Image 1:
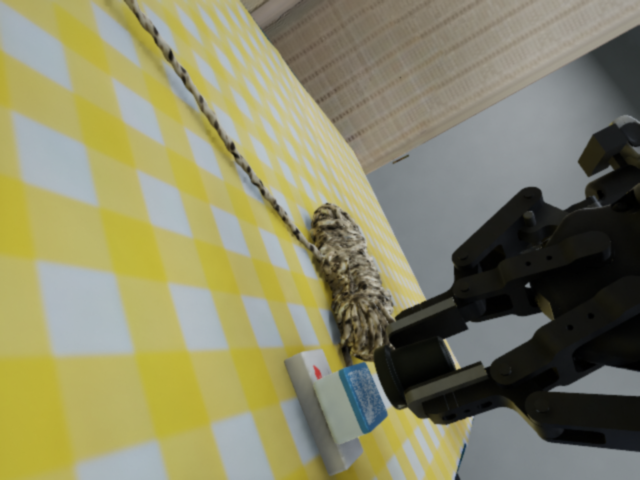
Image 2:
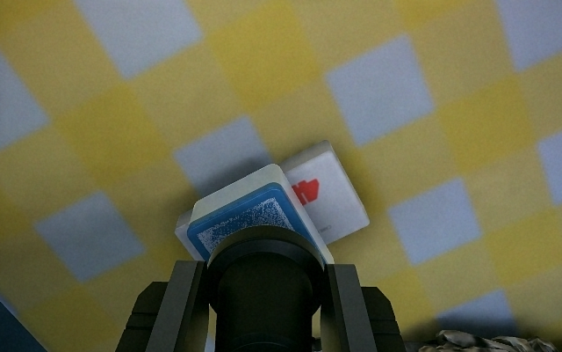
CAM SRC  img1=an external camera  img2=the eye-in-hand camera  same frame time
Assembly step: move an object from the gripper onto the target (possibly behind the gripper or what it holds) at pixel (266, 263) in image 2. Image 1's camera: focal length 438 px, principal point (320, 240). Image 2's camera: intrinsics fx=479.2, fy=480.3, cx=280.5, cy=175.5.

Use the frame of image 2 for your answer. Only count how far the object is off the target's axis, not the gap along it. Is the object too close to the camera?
Yes.
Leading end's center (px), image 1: (386, 379)
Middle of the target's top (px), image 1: (367, 393)
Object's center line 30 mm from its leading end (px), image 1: (443, 357)
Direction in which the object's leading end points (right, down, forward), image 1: [-0.88, 0.42, 0.23]
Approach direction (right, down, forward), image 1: [-0.86, 0.46, 0.24]
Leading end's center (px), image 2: (265, 272)
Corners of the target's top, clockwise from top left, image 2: (181, 231), (278, 182), (344, 293), (255, 332)
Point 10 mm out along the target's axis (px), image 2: (266, 284)
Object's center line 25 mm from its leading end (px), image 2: (263, 343)
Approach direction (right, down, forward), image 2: [-0.03, -0.41, 0.91]
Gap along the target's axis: 13.3 mm
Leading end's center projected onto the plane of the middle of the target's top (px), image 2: (265, 245)
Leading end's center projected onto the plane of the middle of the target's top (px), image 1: (362, 389)
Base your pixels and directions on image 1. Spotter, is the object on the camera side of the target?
Yes
